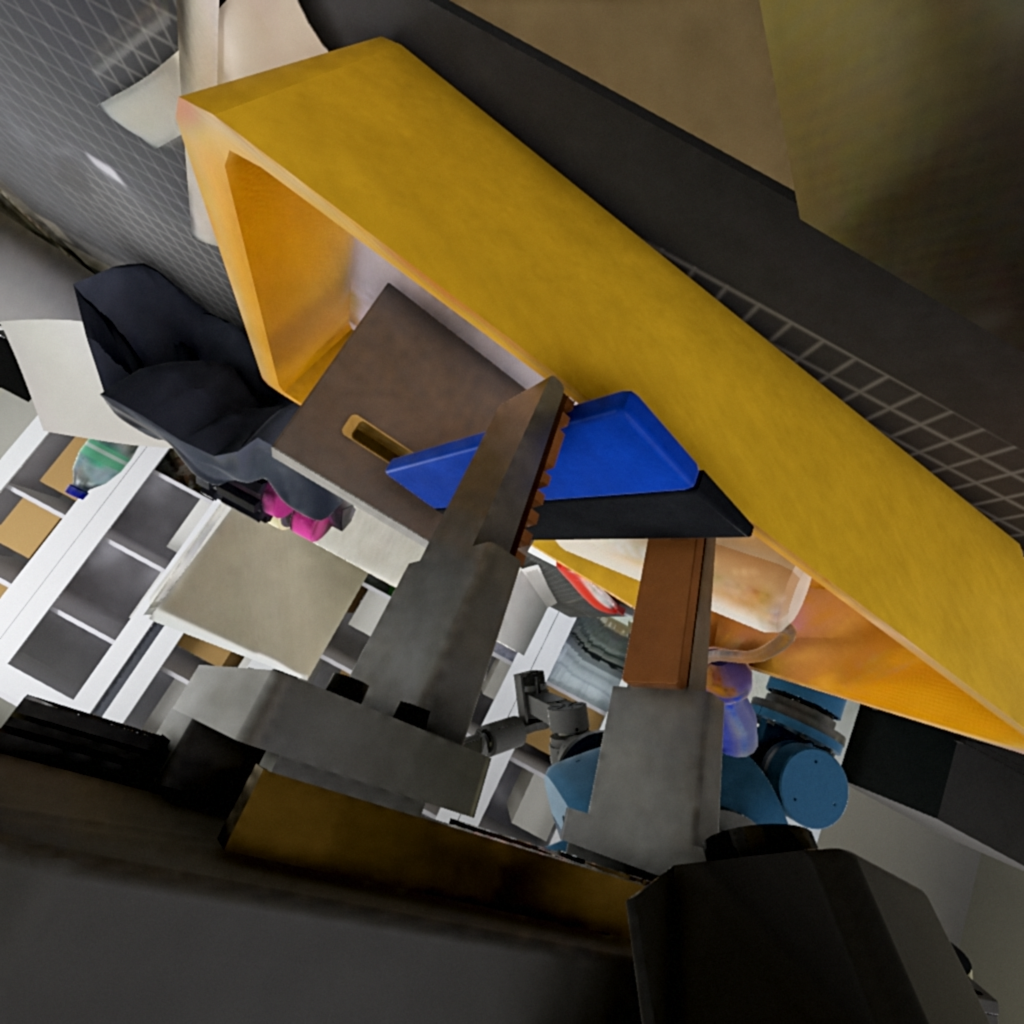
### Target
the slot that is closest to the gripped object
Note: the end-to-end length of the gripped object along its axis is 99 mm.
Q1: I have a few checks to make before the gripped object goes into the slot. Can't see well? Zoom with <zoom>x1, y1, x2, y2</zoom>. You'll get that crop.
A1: <zoom>290, 240, 820, 770</zoom>
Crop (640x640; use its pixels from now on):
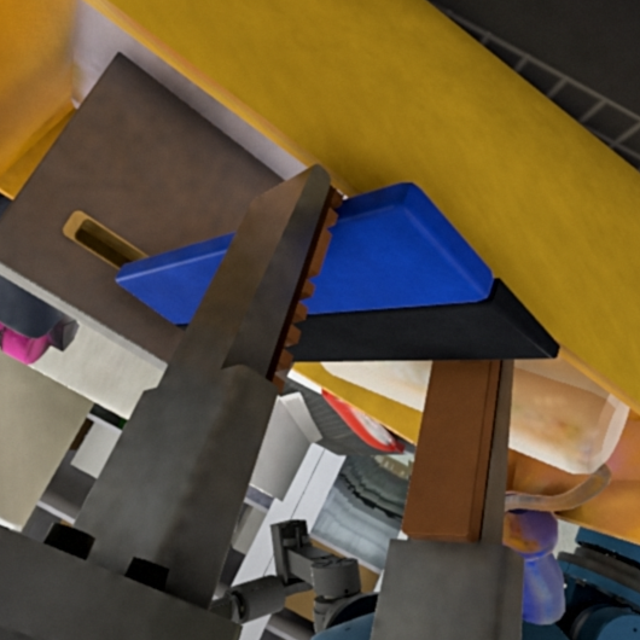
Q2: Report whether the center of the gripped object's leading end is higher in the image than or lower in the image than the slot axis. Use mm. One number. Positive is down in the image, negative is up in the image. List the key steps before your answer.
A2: Leading end at (182, 320), slot at (152, 275)
Gap along the axis ≈ 10.6 mm
Pushed straight in, it lands at (172, 322)
Its miss has a component of 50.6 px down in the image
Scale that way ≈ 3.34 px/mm
Offset = 50.6 / 3.34 = 15.1 mm
So: 15.1
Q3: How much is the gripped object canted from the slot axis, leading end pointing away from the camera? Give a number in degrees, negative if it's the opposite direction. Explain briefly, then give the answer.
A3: Leading end at (182, 320)
50 mm back along its center line: (298, 309)
If it were straight, that would be at (250, 310)
The difference has a component of 49.3 px away from the camera
At about 4.17 px/mm, that's 49.3 / 4.17 = 11.8 mm
Its rear end leans asin(11.8 / 50) = 14° that way, so its leading end points towards the camera
So: -14
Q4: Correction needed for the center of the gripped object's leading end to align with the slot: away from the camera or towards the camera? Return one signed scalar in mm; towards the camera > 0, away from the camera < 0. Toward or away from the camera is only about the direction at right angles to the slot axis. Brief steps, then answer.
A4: Leading end at (182, 320), slot at (152, 275)
Gap along the axis ≈ 10.6 mm
Pushed straight in, it lands at (172, 322)
Its miss has a component of 5.2 px away from the camera
Scale that way ≈ 3.25 px/mm
Offset = 5.2 / 3.25 = 1.6 mm
So: 1.6
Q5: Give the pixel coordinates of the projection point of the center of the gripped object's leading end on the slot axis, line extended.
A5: (161, 271)
